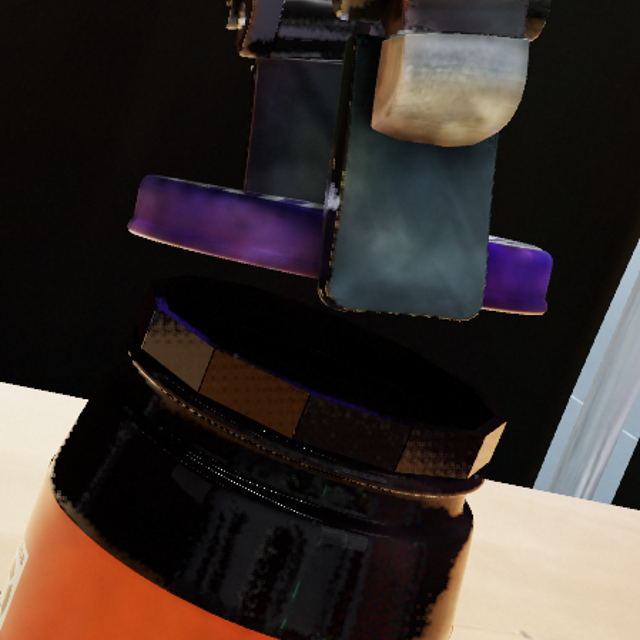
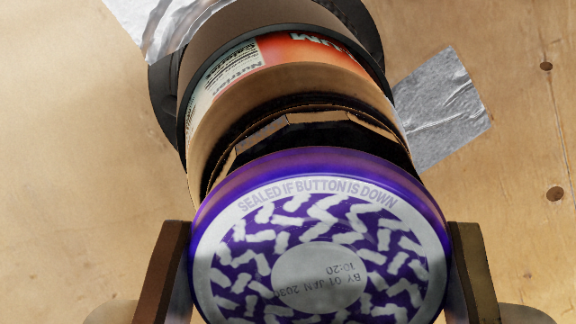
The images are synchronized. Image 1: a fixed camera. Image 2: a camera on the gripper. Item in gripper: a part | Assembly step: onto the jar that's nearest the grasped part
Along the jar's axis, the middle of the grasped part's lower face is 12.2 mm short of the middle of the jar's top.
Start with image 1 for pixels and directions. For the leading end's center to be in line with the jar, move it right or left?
right
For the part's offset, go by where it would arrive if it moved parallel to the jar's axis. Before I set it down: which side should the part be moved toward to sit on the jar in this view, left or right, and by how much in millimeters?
Right, 3.8 millimeters
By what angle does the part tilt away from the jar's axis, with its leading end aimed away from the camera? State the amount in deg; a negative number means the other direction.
-7
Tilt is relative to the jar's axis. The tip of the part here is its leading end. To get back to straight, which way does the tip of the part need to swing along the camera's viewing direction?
Away from the camera
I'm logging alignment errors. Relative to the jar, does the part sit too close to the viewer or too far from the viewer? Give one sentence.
It sits too far from the viewer.
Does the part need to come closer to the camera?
Yes.
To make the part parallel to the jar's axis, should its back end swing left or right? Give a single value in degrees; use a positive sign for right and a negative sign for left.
10
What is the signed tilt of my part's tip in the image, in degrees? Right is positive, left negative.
10°
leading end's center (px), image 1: (330, 269)
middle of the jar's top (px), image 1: (324, 348)
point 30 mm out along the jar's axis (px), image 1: (394, 176)
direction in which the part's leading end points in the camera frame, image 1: [-0.19, 0.98, 0.09]
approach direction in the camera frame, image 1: [-0.31, 0.92, 0.25]
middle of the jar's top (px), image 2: (319, 223)
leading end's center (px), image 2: (318, 257)
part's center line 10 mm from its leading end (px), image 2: (319, 283)
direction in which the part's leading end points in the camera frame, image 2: [0.03, -0.52, 0.85]
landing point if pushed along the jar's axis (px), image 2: (310, 234)
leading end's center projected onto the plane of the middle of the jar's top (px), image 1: (303, 337)
